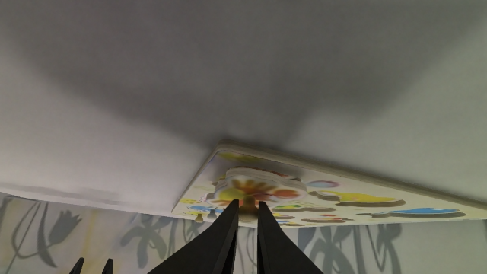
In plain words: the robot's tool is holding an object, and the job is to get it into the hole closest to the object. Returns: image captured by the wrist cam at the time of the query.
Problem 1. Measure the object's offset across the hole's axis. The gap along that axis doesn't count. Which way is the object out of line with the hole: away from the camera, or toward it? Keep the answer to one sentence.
It is out of line toward the camera.
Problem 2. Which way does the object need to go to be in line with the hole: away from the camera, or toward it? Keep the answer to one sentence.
It needs to go away from the camera.
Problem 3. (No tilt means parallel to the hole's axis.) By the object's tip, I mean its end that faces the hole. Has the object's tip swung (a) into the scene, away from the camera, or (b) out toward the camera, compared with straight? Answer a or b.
a
